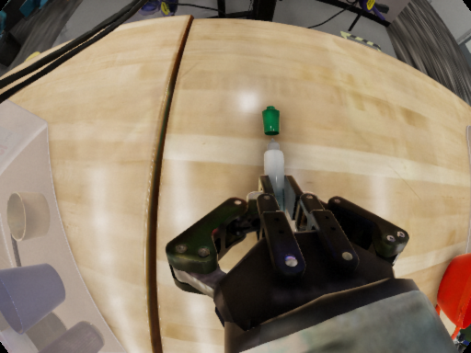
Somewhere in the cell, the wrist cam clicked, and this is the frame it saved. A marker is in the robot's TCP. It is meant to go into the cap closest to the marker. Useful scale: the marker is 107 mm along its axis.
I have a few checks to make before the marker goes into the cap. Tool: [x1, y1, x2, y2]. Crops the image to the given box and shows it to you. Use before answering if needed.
[240, 110, 340, 210]
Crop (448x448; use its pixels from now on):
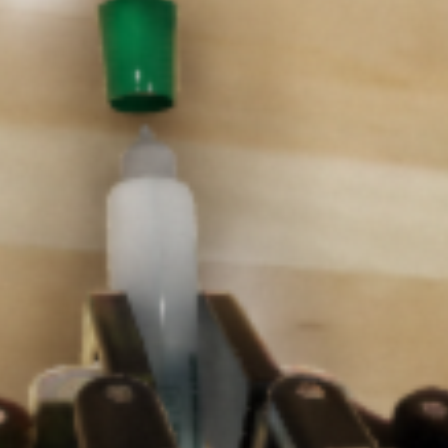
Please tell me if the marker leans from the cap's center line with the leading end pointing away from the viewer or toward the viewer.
Away
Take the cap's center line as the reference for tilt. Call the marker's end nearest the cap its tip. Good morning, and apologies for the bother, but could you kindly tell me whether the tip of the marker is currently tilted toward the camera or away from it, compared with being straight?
Away
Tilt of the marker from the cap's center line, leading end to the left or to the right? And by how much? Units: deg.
Left, 2 deg
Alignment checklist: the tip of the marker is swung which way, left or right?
left
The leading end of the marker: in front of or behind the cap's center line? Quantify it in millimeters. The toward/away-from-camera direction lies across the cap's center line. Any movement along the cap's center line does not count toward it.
Hard to tell from this view: somewhere between 12.0 mm in front and 1.0 mm behind. A closer look or another angle would help.
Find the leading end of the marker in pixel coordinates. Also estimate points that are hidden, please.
(144, 125)
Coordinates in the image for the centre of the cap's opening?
(141, 103)
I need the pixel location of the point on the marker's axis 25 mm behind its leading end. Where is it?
(151, 238)
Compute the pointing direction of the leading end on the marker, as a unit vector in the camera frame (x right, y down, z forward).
[0.01, -0.96, 0.29]
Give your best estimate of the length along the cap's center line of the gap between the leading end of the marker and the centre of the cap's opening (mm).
5.7 mm
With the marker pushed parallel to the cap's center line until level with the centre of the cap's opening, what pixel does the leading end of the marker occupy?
(143, 100)
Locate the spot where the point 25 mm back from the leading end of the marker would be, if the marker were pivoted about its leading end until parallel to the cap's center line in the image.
(147, 244)
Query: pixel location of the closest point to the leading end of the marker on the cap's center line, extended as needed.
(142, 129)
